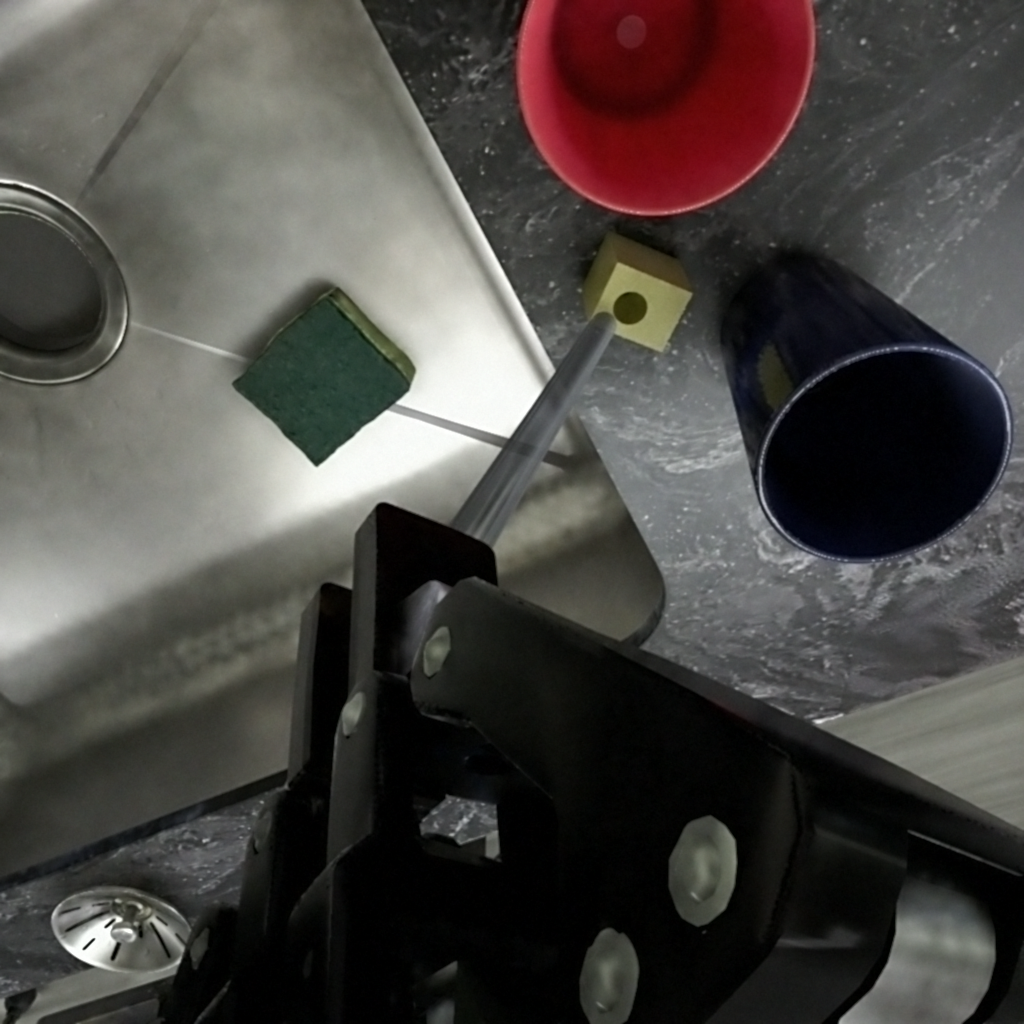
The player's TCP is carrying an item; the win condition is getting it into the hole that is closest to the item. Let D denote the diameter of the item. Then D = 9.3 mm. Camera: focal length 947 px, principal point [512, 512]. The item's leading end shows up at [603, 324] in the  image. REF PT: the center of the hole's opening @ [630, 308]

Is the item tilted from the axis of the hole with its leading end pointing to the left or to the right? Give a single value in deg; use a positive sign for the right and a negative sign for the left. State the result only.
10
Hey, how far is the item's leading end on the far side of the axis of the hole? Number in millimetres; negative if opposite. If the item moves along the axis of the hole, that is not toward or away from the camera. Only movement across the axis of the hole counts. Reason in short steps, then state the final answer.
Leading end at [603, 324], hole at [630, 308]
Gap along the axis ≈ 2.3 mm
Pushed straight in, it lands at [603, 322]
Its miss has a component of 6.1 px further from the camera
Scale that way ≈ 2.67 px/mm
Offset = 6.1 / 2.67 = 2.3 mm
Final answer: 2.3
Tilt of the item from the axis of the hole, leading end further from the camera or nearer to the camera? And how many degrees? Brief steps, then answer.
Leading end at [603, 324]
50 mm back along its center line: [580, 361]
If it were straight, that would be at [616, 384]
The difference has a component of 28.9 px nearer to the camera
At about 2.99 px/mm, that's 28.9 / 2.99 = 9.7 mm
Its tail end leans asin(9.7 / 50) = 11° that way, so its leading end points further from the camera
Final answer: Further, 11°
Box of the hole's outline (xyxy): [612, 291, 647, 324]
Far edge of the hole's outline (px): [634, 324]
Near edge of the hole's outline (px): [626, 292]
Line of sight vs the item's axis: 15°
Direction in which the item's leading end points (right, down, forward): [0.23, -0.40, 0.89]
